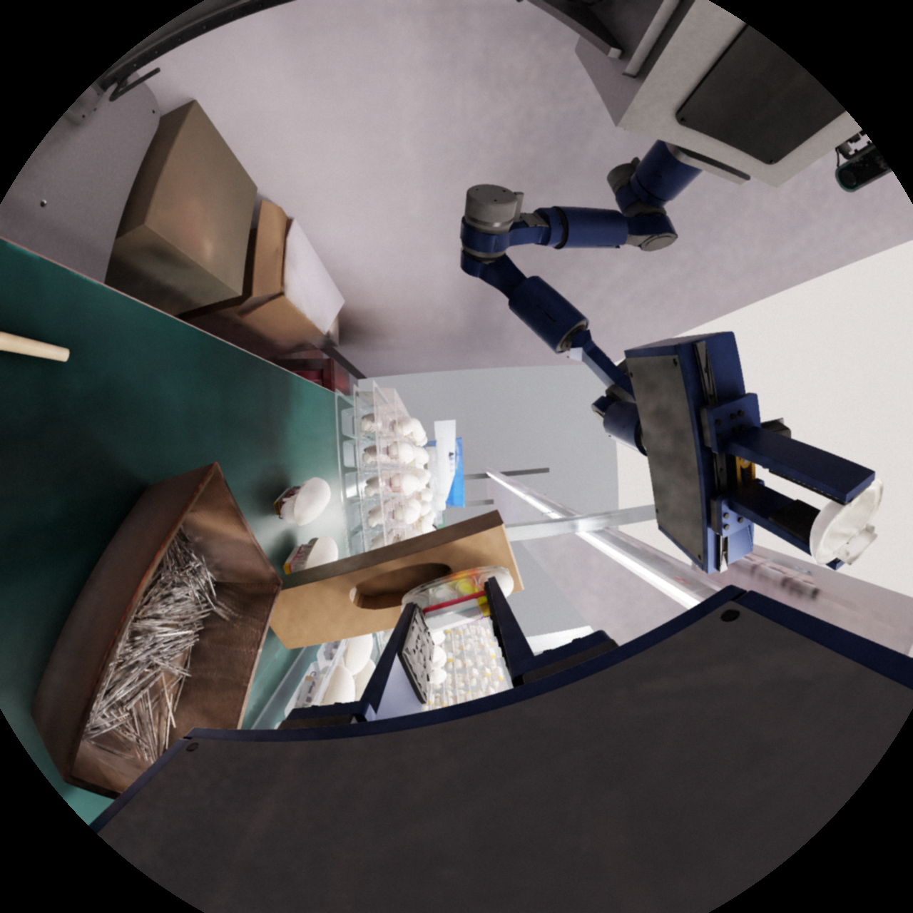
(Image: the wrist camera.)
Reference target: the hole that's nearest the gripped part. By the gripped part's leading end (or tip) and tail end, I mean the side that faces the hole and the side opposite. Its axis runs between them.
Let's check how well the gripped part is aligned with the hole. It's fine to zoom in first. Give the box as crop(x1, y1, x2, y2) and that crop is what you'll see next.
crop(270, 430, 660, 820)
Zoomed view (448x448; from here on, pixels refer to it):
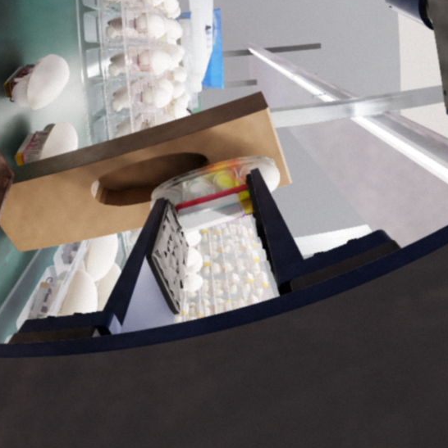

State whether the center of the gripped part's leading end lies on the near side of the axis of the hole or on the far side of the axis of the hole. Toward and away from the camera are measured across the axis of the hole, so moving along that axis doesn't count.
near side

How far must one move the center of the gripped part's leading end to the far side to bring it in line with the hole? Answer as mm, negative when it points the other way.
7
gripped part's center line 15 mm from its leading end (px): (215, 204)

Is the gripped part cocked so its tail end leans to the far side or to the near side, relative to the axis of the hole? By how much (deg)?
far side, 1°

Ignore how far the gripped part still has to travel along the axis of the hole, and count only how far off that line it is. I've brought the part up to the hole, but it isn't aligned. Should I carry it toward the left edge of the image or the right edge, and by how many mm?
The left edge, 30 mm

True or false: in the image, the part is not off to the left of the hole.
True
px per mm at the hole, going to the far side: 1.6
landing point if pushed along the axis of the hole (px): (211, 170)
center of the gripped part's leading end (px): (213, 184)
